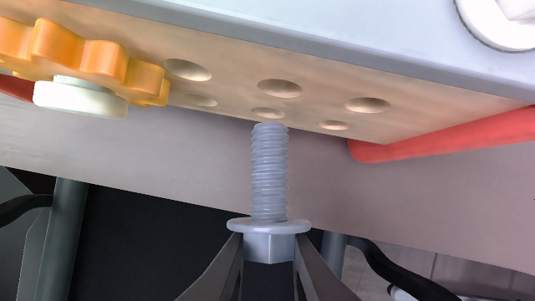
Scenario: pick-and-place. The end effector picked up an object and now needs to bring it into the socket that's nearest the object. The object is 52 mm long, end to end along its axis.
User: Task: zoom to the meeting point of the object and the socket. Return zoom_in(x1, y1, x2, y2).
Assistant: zoom_in(90, 21, 370, 301)
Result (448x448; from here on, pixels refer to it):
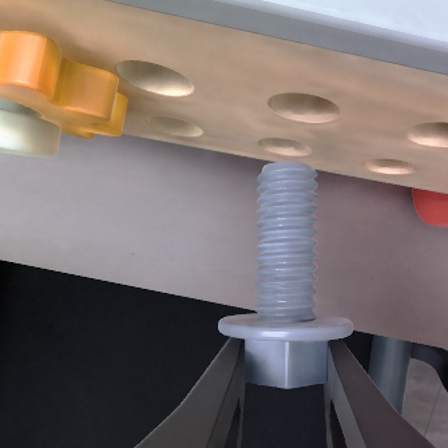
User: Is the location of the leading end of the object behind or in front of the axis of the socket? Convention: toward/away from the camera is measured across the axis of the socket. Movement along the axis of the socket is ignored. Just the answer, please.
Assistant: Behind
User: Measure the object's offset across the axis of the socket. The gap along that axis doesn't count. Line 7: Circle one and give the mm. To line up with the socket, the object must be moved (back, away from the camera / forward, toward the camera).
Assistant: Forward, toward the camera, 11.9 mm
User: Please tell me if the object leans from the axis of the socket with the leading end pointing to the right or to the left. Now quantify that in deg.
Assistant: Left, 8 degrees
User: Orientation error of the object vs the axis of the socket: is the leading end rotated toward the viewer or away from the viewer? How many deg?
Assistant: 0 degrees
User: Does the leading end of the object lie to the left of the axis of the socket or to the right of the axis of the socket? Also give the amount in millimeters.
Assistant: Left, 1.2 mm
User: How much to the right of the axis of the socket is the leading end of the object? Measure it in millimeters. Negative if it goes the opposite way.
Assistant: -1.2
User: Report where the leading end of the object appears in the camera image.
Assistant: [289, 167]
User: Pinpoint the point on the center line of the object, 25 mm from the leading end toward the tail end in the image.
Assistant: [288, 264]
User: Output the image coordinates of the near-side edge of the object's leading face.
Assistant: [290, 160]
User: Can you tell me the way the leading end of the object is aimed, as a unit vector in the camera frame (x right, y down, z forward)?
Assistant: [0.01, -0.99, 0.16]
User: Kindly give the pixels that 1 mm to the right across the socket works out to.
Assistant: 4.2
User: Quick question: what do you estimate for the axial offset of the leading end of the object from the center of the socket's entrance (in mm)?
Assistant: 11.9 mm
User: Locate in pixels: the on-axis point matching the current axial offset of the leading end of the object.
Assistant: [296, 156]
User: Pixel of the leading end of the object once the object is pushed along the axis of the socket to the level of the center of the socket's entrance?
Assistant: [296, 125]
